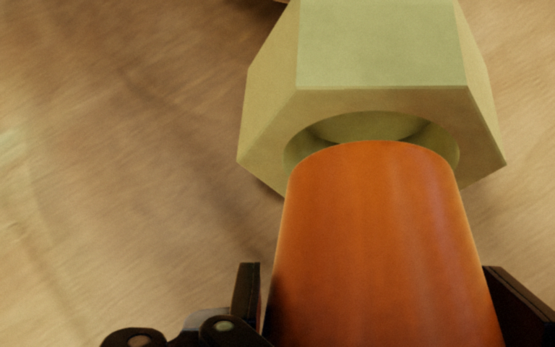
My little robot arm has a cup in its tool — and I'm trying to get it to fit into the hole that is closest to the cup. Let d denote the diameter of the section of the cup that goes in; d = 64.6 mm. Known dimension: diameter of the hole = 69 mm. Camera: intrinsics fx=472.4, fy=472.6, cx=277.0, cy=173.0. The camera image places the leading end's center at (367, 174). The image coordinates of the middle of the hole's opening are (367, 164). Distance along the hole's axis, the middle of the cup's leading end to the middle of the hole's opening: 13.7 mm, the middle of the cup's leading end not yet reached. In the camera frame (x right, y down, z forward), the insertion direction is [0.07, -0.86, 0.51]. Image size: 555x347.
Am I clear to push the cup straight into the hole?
Not yet. Tilt the cup's rear end 5 deg towards the camera, pivoting on its leading end. Shift the cup 15.7 mm away from the camera. Then push it straight in.

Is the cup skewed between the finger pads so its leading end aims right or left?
right
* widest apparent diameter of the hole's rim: 178 px
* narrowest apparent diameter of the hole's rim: 92 px
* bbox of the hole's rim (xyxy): [281, 110, 459, 203]
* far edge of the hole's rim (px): (369, 203)
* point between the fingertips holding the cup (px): (363, 280)
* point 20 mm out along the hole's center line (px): (369, 209)
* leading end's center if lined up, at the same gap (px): (368, 194)
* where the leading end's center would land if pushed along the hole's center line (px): (366, 142)
